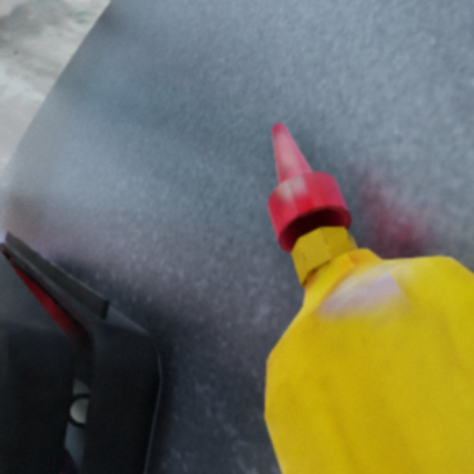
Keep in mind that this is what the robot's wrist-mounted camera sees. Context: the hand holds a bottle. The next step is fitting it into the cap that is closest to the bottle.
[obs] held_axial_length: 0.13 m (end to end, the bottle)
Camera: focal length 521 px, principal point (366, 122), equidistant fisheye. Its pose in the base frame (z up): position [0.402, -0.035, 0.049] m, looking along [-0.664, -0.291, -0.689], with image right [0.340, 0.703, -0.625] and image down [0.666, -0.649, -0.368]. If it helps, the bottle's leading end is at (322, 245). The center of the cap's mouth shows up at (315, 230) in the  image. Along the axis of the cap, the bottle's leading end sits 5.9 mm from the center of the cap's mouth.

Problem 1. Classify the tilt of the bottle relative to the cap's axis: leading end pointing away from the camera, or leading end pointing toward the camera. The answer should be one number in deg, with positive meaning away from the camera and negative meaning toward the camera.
1.5
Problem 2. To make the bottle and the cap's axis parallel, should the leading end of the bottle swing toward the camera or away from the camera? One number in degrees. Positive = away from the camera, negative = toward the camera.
-1.5
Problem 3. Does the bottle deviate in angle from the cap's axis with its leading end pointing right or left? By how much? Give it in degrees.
Right, 0.8°
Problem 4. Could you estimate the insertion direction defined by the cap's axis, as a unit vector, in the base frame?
[-1.00, 0.00, 0.01]
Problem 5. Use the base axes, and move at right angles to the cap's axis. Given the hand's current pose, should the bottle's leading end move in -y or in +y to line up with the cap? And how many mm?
-y, 1.5 mm
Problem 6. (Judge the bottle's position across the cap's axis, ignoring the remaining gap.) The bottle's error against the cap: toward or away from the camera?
Toward
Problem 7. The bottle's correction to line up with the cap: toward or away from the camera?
Away
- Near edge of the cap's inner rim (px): (308, 212)
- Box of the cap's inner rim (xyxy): [282, 209, 347, 250]
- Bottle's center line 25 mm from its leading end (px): (355, 337)
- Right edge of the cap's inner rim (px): (347, 219)
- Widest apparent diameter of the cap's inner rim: 67 px
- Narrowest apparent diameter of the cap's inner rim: 36 px
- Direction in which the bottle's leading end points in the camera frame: [-0.33, -0.66, 0.68]
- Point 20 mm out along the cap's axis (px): (340, 299)
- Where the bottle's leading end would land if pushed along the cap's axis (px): (315, 225)
